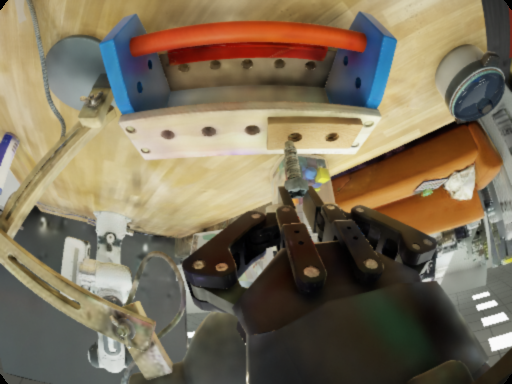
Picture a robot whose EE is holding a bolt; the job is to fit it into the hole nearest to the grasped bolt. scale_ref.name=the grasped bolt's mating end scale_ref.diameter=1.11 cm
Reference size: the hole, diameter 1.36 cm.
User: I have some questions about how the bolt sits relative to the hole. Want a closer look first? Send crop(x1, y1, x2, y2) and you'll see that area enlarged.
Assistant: crop(230, 100, 330, 200)
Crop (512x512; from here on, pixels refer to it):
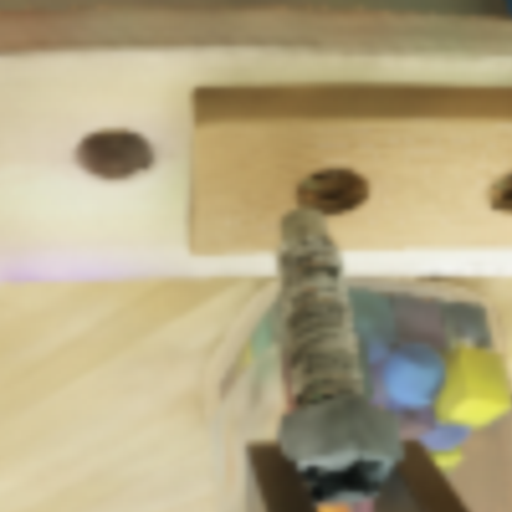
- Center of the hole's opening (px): (332, 193)
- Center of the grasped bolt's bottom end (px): (302, 220)
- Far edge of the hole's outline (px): (335, 214)
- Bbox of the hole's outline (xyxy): [295, 170, 369, 215]
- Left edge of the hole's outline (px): (294, 199)
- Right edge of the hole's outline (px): (369, 188)
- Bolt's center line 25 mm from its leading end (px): (320, 338)
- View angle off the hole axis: 54 degrees
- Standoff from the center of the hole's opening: 5.6 mm
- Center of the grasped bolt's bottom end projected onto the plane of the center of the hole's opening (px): (298, 195)
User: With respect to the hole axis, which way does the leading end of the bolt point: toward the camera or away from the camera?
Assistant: Away
